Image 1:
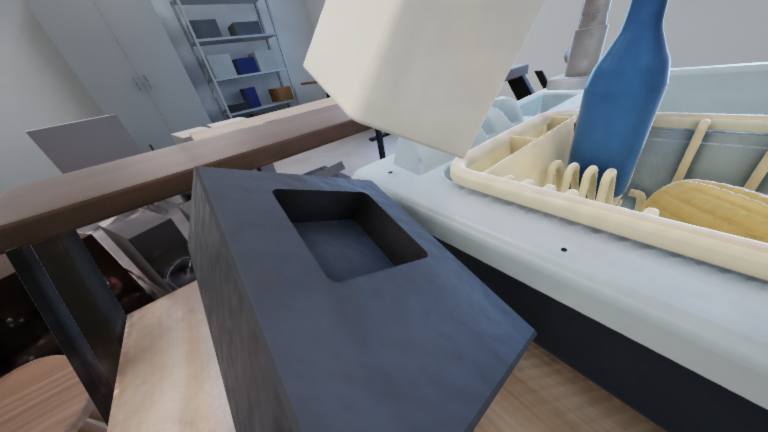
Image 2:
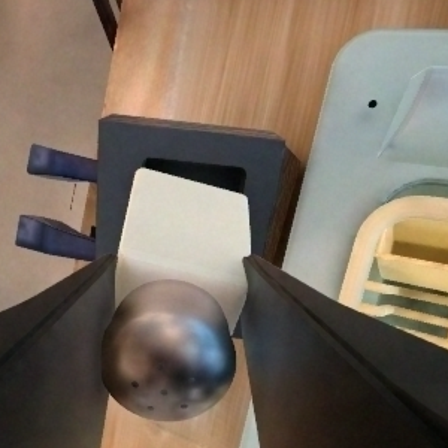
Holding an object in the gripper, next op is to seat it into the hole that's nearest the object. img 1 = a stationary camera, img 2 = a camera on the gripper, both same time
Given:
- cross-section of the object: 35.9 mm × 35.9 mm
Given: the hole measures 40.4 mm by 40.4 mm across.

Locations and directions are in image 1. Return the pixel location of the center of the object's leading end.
[383, 115]
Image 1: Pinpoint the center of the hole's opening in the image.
[353, 223]
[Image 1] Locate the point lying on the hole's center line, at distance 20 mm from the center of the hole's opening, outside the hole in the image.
[378, 170]
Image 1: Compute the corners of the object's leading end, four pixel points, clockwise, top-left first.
[299, 69], [399, 112], [467, 161], [350, 122]
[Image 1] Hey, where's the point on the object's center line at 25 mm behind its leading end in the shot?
[431, 5]
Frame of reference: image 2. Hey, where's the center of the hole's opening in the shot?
[189, 213]
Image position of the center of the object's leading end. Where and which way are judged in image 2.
[179, 232]
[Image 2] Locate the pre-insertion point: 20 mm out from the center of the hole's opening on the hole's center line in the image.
[188, 228]
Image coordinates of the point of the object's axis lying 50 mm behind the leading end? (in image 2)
[171, 312]
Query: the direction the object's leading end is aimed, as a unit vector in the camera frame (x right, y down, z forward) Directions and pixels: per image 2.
[0.04, -0.43, 0.90]
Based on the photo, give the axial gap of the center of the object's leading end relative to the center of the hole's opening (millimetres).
34.2 mm
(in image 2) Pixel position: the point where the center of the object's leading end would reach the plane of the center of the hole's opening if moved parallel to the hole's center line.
[181, 204]
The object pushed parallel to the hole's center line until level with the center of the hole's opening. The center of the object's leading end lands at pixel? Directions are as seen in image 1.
[340, 218]
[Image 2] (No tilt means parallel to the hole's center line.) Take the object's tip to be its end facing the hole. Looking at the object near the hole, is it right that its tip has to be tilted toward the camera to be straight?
No
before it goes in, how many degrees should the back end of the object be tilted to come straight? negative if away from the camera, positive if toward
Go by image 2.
+2°
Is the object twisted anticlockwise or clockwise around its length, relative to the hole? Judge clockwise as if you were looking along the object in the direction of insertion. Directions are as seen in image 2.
Clockwise
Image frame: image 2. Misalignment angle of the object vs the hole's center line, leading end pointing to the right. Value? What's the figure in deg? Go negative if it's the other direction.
0
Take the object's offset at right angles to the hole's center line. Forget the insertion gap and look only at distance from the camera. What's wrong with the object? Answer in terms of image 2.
Too close to the camera.
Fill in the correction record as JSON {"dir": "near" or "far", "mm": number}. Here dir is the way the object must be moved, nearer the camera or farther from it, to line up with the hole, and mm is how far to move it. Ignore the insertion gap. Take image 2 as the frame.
{"dir": "far", "mm": 3.4}
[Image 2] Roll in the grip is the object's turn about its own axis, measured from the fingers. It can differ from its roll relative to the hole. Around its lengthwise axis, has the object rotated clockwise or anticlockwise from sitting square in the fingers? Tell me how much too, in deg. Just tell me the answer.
Clockwise, 14°
